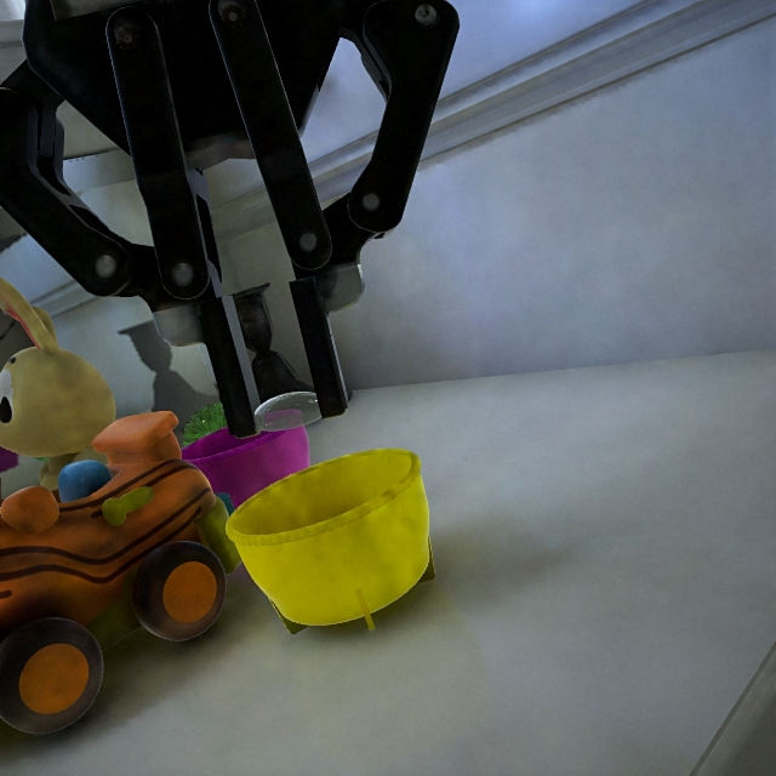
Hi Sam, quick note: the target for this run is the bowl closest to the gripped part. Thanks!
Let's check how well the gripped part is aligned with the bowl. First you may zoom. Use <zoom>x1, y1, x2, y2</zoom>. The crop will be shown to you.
<zoom>130, 310, 450, 630</zoom>
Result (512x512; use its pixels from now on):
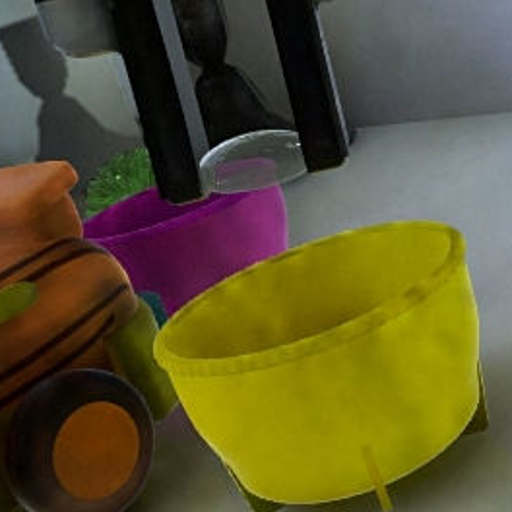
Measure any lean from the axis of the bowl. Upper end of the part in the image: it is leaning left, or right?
right
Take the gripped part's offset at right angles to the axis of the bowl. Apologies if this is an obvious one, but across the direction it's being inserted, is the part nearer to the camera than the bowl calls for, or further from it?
nearer
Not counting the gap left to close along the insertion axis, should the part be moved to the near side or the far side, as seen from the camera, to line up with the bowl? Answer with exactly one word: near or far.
far
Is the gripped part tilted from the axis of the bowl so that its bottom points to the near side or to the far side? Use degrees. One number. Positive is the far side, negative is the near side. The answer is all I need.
-24
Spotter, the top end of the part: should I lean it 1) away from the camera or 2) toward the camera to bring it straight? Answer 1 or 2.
2
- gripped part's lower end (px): (260, 178)
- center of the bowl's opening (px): (307, 285)
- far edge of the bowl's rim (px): (294, 249)
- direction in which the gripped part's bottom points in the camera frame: [0.24, 0.94, -0.24]
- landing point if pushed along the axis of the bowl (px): (304, 299)
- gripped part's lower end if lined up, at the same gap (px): (265, 168)
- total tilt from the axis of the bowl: 25°
